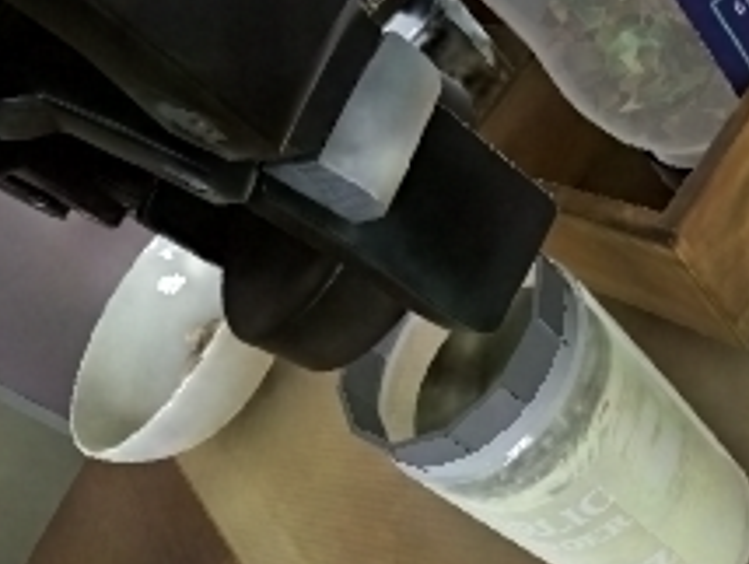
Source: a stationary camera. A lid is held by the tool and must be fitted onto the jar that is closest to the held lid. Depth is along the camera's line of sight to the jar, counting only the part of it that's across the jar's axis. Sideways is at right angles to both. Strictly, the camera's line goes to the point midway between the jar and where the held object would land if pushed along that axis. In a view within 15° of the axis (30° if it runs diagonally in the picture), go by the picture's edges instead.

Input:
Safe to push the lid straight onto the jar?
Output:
No. Swing the lid's tail end 10° toward the top of the picture and 3° toward the viewer, pivoting on its leading end. Shift the lid 7.6 mm toward the bottom of the picture. Then guide it straight on.
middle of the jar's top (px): (431, 327)
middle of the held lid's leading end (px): (369, 219)
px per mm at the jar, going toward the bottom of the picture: 5.8
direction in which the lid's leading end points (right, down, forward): [0.75, 0.30, 0.59]
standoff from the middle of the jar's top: 23.0 mm
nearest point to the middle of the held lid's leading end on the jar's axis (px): (339, 256)
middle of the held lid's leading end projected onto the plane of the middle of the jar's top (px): (459, 294)
